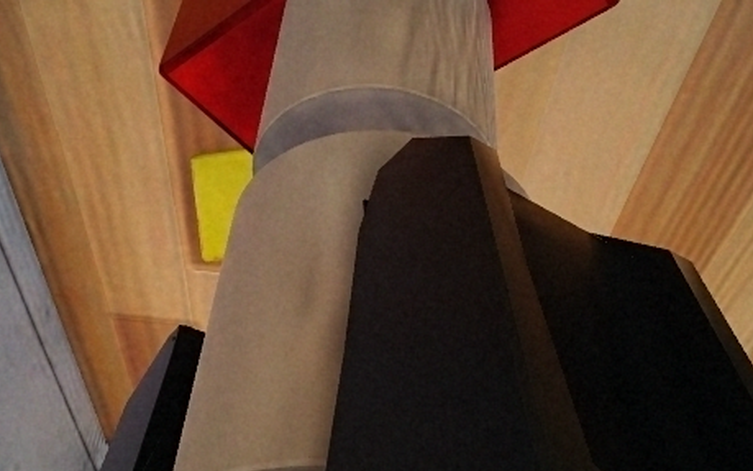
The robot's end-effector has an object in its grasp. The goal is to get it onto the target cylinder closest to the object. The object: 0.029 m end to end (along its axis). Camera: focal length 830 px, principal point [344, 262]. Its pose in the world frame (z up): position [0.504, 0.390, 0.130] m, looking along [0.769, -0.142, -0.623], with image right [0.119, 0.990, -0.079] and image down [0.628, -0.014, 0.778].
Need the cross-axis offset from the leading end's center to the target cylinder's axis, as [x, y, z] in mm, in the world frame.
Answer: [9.6, -3.0, 0.0]
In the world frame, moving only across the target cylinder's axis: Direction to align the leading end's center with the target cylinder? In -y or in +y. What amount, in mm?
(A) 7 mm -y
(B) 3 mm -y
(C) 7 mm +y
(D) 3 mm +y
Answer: B
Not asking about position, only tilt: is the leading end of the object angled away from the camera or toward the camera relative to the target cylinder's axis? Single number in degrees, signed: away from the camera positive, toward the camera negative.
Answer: 1
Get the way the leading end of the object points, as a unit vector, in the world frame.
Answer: [0.02, 0.01, -1.00]
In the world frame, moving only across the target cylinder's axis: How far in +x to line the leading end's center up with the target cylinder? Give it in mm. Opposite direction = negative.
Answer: 10
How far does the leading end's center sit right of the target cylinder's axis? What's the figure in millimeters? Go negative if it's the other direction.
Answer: 2
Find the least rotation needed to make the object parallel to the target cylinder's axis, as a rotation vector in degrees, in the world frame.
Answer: [0, 1, 0]
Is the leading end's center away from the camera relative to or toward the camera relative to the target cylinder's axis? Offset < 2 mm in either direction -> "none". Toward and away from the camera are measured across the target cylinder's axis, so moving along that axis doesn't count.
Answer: toward
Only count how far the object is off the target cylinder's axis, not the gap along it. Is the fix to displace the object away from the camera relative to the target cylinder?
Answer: Yes
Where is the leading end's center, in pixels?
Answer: [385, 243]
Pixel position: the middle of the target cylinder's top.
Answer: [373, 186]
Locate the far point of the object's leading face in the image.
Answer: [378, 331]
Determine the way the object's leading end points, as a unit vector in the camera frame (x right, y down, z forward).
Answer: [0.09, -0.77, 0.64]
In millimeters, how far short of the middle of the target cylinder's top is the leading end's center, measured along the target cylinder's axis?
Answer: 17 mm
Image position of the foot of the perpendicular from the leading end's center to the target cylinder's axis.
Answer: [364, 304]
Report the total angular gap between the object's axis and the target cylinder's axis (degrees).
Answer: 1
